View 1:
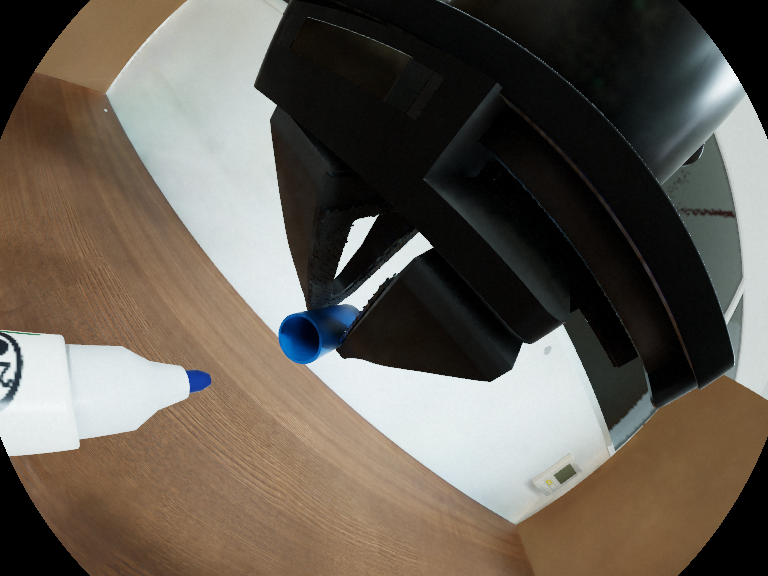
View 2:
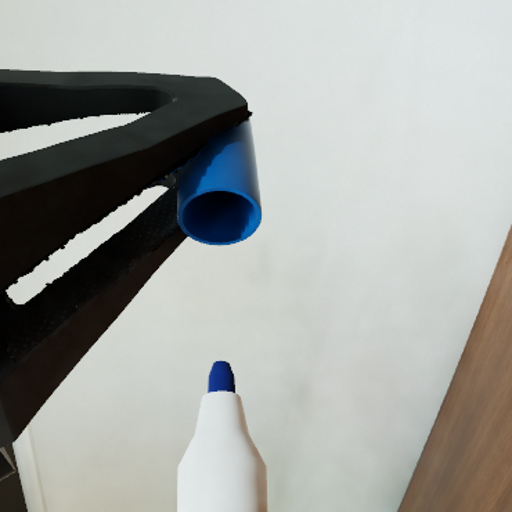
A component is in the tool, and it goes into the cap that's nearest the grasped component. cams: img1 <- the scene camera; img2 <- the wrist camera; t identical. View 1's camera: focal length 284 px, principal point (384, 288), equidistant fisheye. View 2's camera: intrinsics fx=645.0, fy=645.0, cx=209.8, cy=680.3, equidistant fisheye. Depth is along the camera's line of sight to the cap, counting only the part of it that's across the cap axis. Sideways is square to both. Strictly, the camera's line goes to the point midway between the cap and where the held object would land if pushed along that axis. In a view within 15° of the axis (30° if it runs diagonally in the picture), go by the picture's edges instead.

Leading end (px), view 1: (210, 378)
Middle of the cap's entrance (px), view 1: (299, 339)
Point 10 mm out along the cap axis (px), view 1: (279, 346)
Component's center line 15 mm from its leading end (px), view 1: (138, 387)
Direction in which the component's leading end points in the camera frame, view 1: [0.36, 0.11, 0.93]
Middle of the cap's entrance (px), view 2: (219, 217)
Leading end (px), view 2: (221, 360)
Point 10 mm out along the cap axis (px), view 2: (220, 253)
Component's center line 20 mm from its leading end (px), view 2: (222, 484)
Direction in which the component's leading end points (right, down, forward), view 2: [0.00, -1.00, -0.05]
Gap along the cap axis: 35.8 mm
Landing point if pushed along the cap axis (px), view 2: (217, 211)
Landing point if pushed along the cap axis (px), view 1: (303, 342)

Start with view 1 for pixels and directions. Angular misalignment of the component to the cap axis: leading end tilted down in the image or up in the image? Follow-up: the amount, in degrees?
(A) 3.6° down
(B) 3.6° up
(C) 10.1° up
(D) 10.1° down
D

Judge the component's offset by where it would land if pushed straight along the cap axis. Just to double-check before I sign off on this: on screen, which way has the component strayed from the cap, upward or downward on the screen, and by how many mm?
Downward, 1.4 mm

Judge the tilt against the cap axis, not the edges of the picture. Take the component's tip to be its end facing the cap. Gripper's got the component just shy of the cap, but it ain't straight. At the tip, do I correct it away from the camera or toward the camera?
Away
